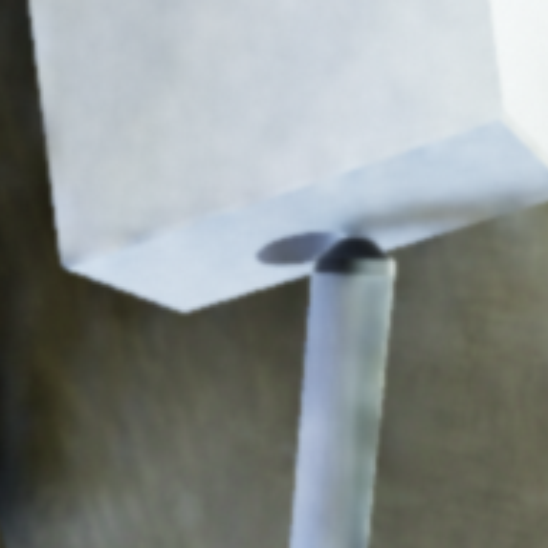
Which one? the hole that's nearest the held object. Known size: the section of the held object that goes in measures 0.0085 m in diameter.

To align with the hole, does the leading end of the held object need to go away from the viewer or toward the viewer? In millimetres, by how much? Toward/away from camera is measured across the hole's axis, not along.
away, 5.5 mm
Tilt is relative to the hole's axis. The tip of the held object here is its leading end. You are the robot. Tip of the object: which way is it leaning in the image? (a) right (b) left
a
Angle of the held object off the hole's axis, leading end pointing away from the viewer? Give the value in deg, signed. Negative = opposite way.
-19
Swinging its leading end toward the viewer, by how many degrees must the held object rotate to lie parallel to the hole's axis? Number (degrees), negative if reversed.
-19
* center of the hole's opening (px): (302, 249)
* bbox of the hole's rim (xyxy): [256, 231, 349, 265]
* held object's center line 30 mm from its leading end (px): (331, 520)
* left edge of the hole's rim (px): (255, 257)
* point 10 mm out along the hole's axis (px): (313, 340)
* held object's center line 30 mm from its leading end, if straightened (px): (392, 522)
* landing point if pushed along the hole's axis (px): (354, 221)
